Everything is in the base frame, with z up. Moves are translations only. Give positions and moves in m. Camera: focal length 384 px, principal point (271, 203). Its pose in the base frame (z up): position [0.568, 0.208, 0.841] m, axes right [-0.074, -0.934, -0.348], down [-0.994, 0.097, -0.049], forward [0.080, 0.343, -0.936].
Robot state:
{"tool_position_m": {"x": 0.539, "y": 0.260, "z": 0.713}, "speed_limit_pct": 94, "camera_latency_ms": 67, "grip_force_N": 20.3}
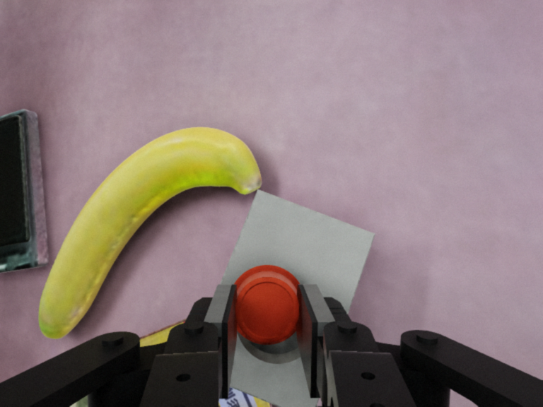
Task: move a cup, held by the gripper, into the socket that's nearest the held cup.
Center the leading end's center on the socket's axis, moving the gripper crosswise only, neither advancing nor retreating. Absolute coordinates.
{"x": 0.532, "y": 0.256, "z": 0.712}
